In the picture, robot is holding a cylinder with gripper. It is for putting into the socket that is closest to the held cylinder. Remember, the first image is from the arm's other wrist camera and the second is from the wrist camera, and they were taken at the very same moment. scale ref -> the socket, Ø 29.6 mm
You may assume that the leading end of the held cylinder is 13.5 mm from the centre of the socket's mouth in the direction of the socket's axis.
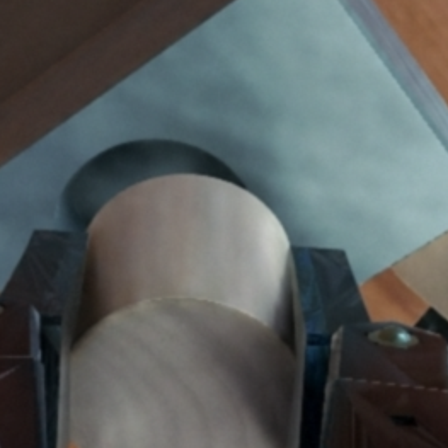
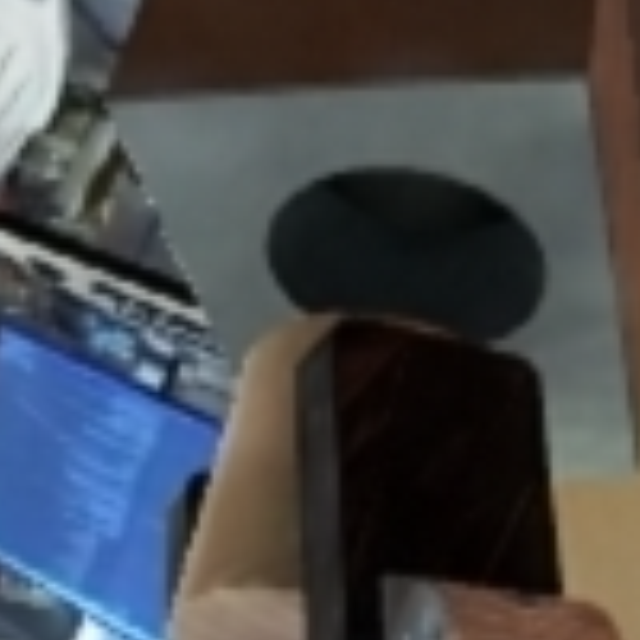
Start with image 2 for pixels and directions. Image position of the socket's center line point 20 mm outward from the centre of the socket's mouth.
(375, 427)
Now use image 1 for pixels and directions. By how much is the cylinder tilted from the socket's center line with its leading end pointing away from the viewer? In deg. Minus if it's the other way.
-2.8
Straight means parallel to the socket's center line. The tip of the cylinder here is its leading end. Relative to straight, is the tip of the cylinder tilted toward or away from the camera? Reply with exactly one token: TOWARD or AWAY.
TOWARD
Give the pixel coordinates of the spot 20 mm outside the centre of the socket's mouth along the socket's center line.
(148, 301)
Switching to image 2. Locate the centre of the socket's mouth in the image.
(405, 267)
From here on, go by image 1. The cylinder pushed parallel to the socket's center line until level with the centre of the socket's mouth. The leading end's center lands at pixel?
(188, 221)
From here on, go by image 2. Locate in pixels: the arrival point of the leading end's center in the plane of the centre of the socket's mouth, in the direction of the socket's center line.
(401, 297)
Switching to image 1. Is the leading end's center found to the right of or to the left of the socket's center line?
right
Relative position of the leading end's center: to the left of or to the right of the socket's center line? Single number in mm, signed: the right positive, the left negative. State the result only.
+5
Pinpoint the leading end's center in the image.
(186, 266)
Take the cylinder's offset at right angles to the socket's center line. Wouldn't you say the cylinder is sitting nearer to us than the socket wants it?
Yes
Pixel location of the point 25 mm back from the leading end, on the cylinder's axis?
(179, 377)
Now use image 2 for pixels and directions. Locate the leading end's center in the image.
(381, 401)
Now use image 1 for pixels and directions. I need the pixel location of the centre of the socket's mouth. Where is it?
(155, 232)
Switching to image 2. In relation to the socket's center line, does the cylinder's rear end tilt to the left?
yes
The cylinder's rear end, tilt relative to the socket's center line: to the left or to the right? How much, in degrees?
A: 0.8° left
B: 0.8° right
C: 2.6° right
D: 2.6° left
D
